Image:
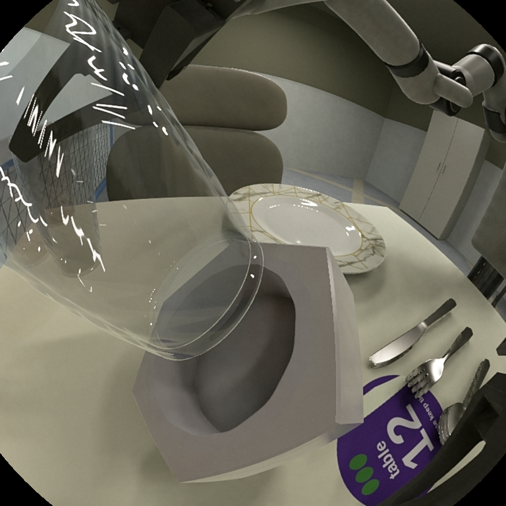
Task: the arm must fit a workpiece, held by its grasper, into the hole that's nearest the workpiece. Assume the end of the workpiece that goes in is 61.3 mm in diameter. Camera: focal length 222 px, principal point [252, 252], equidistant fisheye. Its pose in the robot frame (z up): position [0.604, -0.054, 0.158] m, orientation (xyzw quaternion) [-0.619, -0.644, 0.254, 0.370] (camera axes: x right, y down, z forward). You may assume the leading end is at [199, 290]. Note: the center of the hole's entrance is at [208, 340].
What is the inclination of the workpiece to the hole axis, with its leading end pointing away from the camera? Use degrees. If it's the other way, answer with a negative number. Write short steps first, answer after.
If it were straight, the workpiece would be seen about 61° from end-on
It's seen about 59° from end-on
Its rear end leans 61 - 59 = 2° nearer to the camera, so its leading end points further from the camera
Answer: +2
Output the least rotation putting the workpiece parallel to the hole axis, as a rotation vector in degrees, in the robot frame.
[2, 0, 0]
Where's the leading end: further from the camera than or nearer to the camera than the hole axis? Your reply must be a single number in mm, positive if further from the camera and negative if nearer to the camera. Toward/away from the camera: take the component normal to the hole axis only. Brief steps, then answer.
Leading end at [199, 290], hole at [208, 340]
Gap along the axis ≈ 7.3 mm
Pushed straight in, it lands at [212, 300]
Its miss has a component of 18.8 px further from the camera
Scale that way ≈ 1.58 px/mm
Offset = 18.8 / 1.58 = 11.9 mm
Answer: +11.9
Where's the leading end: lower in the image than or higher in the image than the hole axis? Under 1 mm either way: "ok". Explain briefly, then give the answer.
Leading end at [199, 290], hole at [208, 340]
Gap along the axis ≈ 7.3 mm
Pushed straight in, it lands at [212, 300]
Its miss has a component of 35.5 px toward the top of the picture
Scale that way ≈ 2.65 px/mm
Offset = 35.5 / 2.65 = 13.4 mm
Answer: Higher
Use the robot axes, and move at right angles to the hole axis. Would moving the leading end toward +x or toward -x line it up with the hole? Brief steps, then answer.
Move toward the bottom of the picture ≈ 13.4 mm, along [0.73, -0.48, -0.49]
Move further from the camera ≈ -11.9 mm, along [-0.69, -0.54, -0.49]
x: 13.4 × 0.73 + -11.9 × -0.69 = 18.0 mm
Answer: +x
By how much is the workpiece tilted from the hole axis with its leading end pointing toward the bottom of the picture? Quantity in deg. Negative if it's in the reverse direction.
+1
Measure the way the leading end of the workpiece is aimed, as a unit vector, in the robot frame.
[-0.03, 0.67, -0.74]
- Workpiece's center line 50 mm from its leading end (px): [96, 194]
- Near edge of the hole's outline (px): [276, 389]
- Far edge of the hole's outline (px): [174, 311]
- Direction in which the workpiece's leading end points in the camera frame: [0.54, 0.63, 0.55]
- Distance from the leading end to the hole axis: 17.9 mm
